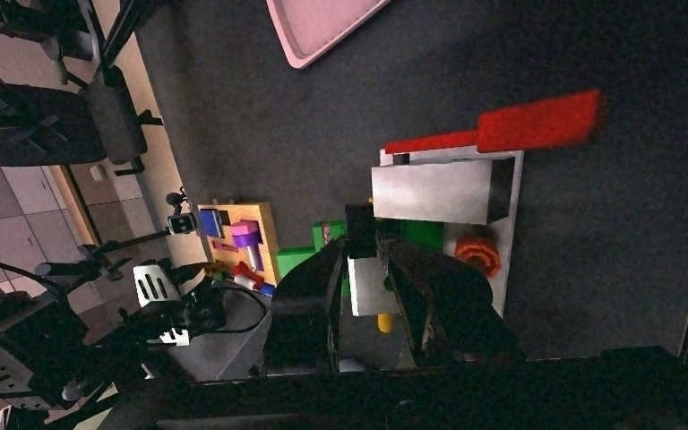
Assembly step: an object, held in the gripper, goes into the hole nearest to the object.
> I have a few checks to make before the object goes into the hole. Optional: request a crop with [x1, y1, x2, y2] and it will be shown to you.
[150, 230, 250, 330]
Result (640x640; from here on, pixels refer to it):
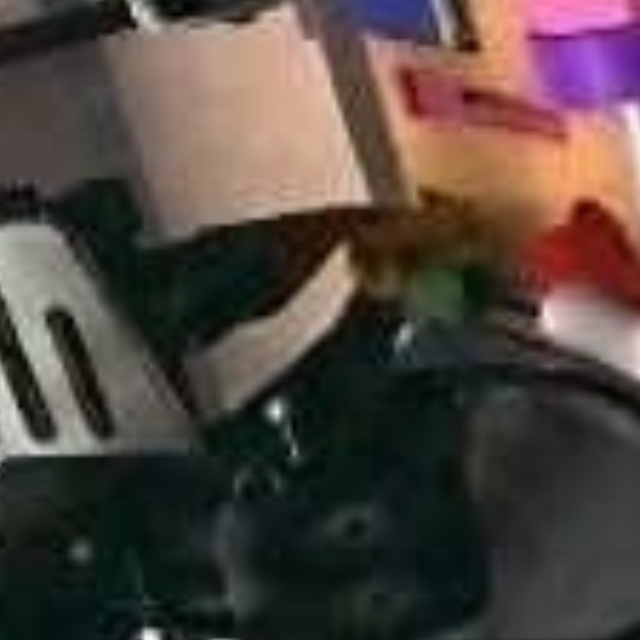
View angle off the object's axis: 60.8 degrees
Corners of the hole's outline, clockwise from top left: x=415, y=185, x=472, y=201, x=479, y=227, x=422, y=210
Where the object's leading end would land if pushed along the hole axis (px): x=457, y=214

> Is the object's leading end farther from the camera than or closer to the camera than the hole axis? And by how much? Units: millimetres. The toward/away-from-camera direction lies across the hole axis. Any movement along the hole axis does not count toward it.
Hard to tell from this view: probably between 7.0 mm closer and 12.0 mm farther. I'd look again from closer, or from another side.
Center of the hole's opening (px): x=446, y=206
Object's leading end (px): x=445, y=219
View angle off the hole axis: 68.5 degrees

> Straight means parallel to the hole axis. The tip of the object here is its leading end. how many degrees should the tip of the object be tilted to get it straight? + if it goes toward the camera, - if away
+8.0°

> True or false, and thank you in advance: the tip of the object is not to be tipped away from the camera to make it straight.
True
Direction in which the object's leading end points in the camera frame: [0.39, -0.27, 0.88]
